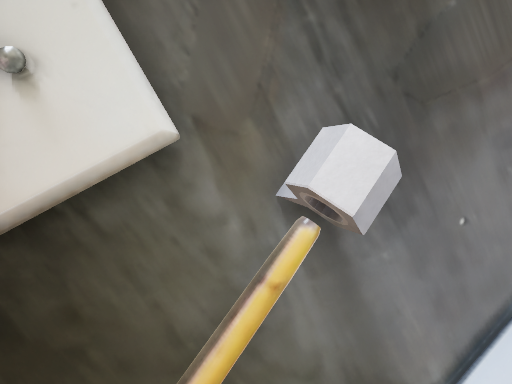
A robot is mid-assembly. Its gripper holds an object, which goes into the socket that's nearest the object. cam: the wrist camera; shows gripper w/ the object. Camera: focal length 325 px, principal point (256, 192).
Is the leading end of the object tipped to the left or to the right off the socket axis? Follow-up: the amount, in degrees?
1° right

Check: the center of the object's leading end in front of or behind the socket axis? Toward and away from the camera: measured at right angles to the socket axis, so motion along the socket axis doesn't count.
In front

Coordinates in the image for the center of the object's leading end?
(311, 222)

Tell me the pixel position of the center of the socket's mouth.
(323, 208)

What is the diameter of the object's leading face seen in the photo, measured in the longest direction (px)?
25

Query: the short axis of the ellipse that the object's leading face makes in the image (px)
3

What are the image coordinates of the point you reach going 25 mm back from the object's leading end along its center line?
(260, 295)

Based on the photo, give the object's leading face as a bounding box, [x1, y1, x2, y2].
[301, 214, 322, 229]

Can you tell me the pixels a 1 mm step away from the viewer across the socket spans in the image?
0.7

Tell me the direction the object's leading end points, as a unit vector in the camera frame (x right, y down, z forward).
[0.58, -0.81, 0.10]

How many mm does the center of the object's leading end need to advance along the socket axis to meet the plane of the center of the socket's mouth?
6.5 mm

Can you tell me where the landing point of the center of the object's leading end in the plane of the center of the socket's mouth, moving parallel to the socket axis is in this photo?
(323, 203)
